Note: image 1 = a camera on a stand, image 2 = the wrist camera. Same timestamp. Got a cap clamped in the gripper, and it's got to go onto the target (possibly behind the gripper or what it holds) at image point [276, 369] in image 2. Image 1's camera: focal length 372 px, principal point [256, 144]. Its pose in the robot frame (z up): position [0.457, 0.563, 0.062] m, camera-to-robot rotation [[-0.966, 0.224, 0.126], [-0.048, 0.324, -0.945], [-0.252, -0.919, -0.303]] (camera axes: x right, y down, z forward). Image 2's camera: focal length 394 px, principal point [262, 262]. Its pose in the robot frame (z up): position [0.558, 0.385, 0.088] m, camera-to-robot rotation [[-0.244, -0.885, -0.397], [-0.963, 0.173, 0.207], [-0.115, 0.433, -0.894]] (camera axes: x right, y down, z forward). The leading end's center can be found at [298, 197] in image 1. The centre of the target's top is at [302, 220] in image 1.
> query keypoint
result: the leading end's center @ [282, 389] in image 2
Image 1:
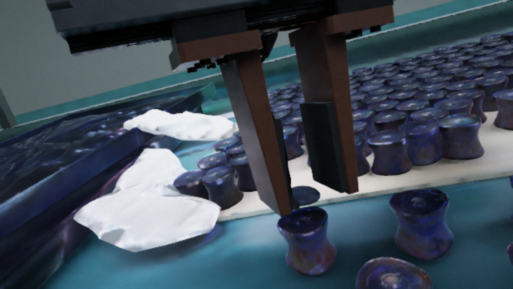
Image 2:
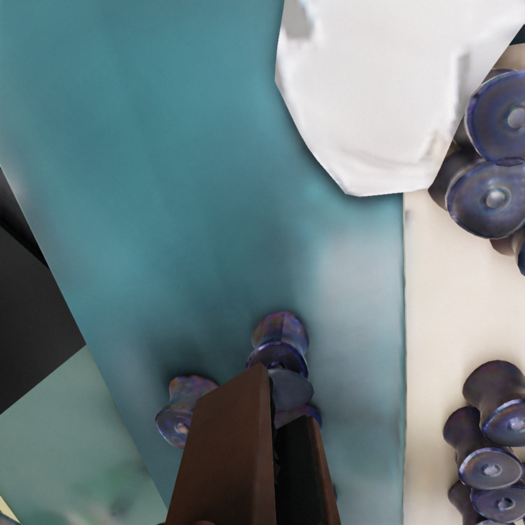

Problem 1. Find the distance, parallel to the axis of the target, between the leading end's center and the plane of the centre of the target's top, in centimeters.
0.98 cm

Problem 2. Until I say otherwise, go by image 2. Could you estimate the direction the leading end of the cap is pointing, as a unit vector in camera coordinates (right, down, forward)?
[0.03, -0.49, 0.87]

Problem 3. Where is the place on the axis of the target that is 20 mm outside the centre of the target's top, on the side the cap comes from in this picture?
[271, 412]

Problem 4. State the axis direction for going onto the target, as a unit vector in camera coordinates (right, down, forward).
[0.11, -0.43, 0.89]

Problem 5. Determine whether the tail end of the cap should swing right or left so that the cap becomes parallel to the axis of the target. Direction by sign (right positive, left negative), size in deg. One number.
-5

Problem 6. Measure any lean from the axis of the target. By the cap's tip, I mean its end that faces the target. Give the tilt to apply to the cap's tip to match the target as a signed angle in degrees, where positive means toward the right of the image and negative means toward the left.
+5°

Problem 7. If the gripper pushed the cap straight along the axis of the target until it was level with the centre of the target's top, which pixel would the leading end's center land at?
[284, 369]

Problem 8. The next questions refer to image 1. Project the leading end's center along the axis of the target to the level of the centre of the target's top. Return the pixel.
[303, 216]

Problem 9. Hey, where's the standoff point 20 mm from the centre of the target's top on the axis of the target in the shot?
[292, 179]
